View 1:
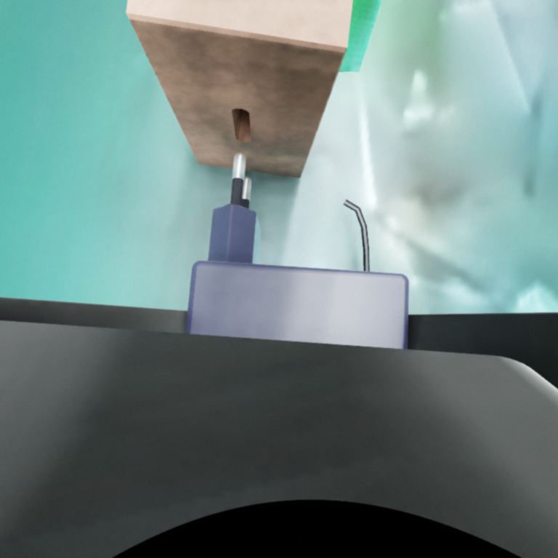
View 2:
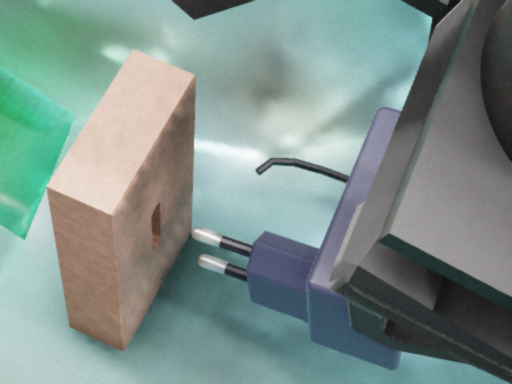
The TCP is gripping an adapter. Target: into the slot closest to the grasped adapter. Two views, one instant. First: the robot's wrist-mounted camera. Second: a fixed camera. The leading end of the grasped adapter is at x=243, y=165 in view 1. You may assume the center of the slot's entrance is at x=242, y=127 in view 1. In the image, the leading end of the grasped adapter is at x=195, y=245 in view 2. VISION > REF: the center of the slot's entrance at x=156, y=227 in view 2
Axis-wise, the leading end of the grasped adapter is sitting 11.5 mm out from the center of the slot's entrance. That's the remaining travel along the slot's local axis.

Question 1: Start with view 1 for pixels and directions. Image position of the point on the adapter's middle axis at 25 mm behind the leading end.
x=237, y=236
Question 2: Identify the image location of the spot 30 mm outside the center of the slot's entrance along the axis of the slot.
x=230, y=215
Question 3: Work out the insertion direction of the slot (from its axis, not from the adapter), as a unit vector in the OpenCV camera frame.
[0.12, -0.99, 0.04]
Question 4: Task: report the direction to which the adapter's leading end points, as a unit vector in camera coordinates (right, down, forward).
[0.07, -0.99, 0.12]
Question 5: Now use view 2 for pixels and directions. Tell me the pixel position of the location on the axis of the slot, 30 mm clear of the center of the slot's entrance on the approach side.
x=251, y=269
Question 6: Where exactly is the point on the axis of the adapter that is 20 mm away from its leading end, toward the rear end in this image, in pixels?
x=259, y=267
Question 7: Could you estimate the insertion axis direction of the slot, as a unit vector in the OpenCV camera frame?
[-0.91, -0.39, 0.16]
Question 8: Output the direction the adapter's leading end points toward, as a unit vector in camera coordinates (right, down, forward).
[-0.93, -0.31, 0.21]
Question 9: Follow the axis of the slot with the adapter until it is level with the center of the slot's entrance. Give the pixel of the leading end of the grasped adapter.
x=159, y=229
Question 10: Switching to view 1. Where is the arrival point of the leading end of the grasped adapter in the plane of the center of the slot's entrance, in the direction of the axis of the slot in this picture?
x=247, y=133
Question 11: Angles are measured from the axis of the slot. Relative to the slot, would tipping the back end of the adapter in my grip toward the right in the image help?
No
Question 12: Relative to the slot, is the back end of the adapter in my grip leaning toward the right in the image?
Yes
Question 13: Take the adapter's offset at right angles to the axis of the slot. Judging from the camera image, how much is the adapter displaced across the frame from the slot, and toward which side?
2.2 mm toward the right
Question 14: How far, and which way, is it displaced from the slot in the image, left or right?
2.2 mm right
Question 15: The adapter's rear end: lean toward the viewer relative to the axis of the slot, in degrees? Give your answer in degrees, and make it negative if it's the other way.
5
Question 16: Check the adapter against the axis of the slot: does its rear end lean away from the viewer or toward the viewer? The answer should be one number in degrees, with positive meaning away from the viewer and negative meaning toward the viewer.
-5
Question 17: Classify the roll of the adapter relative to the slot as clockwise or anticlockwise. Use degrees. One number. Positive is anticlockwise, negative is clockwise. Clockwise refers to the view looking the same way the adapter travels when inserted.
5
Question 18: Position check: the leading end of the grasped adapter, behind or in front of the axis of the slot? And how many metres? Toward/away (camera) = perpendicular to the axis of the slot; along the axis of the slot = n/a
Behind, 0.0040 m
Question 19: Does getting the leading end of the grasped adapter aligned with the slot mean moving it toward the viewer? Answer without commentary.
Yes
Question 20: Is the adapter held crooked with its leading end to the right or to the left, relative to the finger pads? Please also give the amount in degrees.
0°
